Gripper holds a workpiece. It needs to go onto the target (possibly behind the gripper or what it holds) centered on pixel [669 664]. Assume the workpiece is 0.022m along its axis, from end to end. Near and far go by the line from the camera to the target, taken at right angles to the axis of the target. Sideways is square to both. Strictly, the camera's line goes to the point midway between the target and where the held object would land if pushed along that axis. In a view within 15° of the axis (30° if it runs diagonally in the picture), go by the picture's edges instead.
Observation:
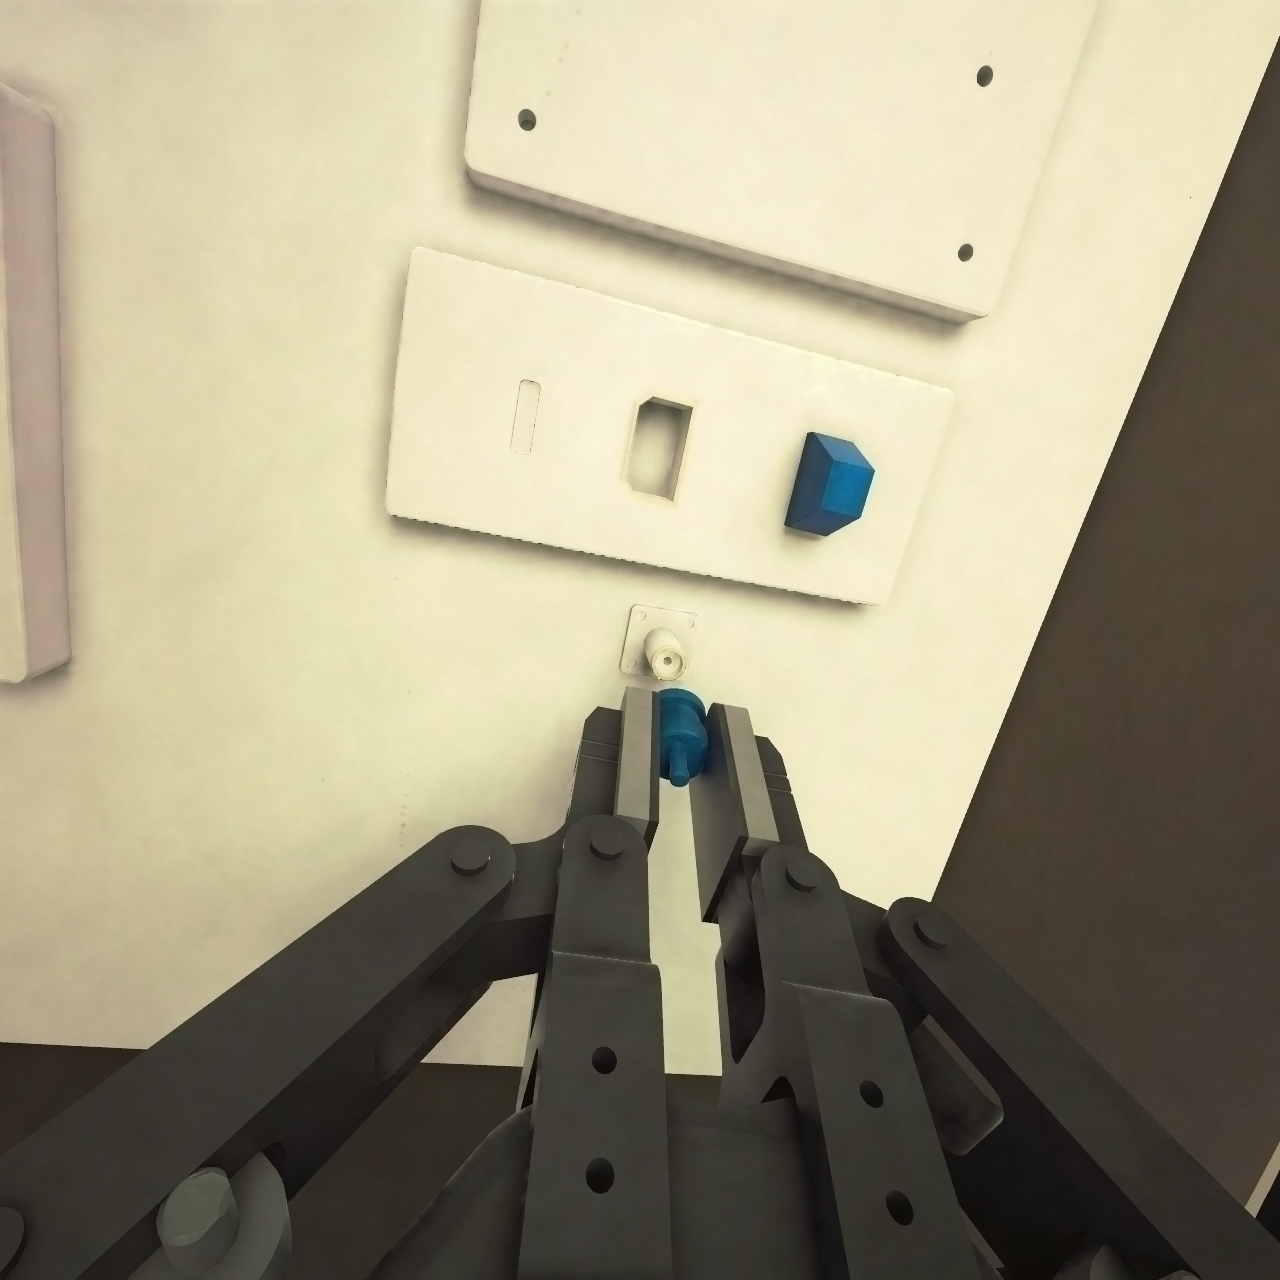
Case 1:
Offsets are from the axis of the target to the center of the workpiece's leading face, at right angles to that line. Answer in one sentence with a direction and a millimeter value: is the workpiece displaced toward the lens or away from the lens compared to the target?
It is displaced 9.0 mm away from the lens.
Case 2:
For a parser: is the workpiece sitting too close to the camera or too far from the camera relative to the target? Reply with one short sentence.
It is too far from the camera.
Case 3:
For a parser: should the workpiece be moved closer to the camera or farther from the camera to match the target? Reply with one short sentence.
It should be moved closer to the camera.
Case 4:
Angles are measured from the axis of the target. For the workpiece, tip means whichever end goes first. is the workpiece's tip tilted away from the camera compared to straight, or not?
no
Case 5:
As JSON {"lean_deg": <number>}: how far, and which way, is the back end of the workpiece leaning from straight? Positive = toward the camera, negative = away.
{"lean_deg": -9}
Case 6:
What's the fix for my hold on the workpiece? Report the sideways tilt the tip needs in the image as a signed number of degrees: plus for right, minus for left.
-11°
